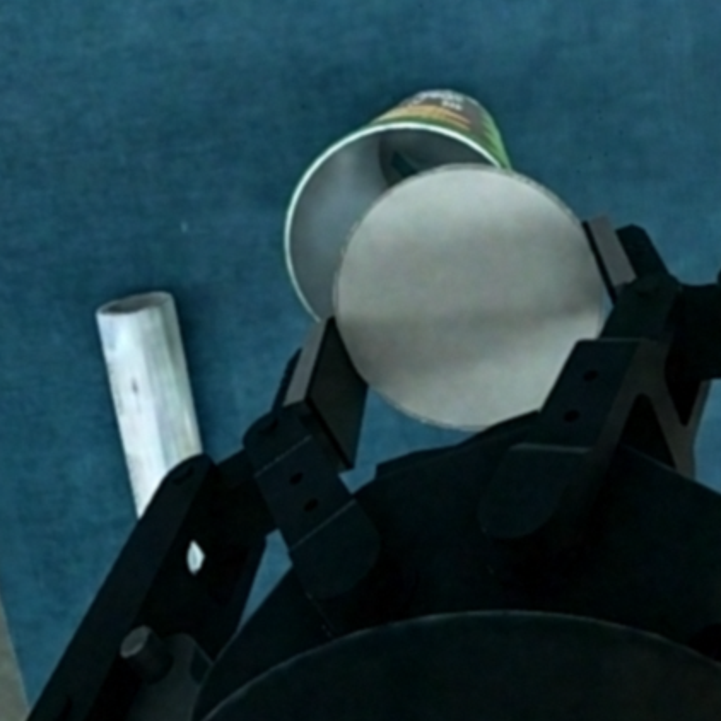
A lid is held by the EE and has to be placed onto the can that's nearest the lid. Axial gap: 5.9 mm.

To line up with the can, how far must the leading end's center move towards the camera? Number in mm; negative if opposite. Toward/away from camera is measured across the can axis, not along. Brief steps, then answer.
Leading end at (469, 294), can at (408, 246)
Gap along the axis ≈ 5.9 mm
Pushed straight on, it lands at (469, 288)
Its miss has a component of 31.9 px farther from the camera
Scale that way ≈ 3.56 px/mm
Offset = 31.9 / 3.56 = 9.0 mm
So: 9.0
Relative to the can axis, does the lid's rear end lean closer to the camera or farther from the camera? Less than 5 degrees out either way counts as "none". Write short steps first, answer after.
Leading end at (469, 294)
10 mm back along its center line: (465, 305)
If it were straight, that would be at (469, 307)
The difference has a component of 1.5 px closer to the camera
At about 3.8 px/mm, that's 1.5 / 3.8 = 0.4 mm
Its rear end leans asin(0.4 / 10) = 2° that way, so its leading end points farther from the camera
So: none
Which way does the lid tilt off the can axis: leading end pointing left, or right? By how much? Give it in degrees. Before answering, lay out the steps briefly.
Leading end at (469, 294)
10 mm back along its center line: (465, 305)
If it were straight, that would be at (469, 307)
The difference has a component of 3.6 px left
At about 3.98 px/mm, that's 3.6 / 3.98 = 0.9 mm
Its rear end leans asin(0.9 / 10) = 5° that way, so its leading end points right
So: 5 degrees right
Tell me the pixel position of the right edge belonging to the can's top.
(532, 265)
